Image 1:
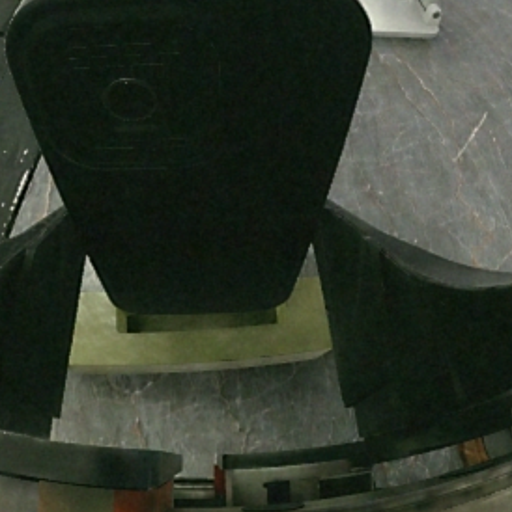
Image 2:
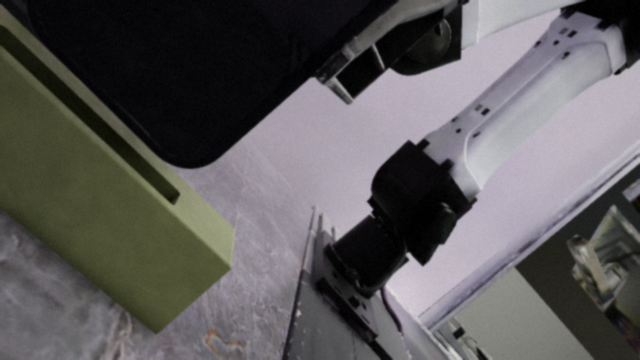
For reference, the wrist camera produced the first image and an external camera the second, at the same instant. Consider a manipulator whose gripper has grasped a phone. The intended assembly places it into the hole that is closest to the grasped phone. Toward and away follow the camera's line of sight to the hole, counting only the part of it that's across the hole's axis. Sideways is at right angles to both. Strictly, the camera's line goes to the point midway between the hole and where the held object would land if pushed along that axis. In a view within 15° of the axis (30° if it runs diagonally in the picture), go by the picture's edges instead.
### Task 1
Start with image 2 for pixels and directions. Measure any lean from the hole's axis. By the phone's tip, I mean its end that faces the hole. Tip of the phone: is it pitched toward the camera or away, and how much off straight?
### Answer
Away, 7°

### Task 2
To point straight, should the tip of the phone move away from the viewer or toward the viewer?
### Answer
toward

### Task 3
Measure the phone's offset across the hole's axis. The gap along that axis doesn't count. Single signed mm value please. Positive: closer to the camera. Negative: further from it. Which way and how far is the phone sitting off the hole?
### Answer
3

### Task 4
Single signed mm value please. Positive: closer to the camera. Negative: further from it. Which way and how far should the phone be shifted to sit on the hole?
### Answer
-3

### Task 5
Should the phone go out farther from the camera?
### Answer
Yes

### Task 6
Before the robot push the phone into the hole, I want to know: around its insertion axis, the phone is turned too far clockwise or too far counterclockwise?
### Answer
Too far clockwise

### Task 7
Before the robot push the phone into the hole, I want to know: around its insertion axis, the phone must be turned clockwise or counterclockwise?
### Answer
Counterclockwise
